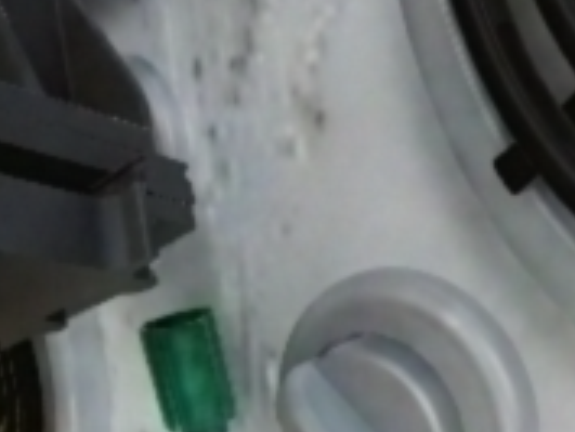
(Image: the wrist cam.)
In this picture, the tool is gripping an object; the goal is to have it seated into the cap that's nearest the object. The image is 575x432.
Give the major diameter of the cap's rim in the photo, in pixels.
68

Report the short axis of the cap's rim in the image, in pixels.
13

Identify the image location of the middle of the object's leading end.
[152, 288]

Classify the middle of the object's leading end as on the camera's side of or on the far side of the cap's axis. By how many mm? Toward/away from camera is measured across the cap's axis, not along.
Unclear from this view: probably between 6.0 mm to the camera's side and 9.0 mm to the far side. A closer look or another angle would help.

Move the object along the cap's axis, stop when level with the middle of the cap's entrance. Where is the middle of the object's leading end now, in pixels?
[161, 323]

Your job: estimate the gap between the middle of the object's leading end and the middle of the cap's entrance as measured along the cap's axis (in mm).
7.8

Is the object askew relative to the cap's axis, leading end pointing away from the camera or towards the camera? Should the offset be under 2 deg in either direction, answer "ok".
Towards

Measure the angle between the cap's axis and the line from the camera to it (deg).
79

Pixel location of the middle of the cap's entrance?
[177, 318]
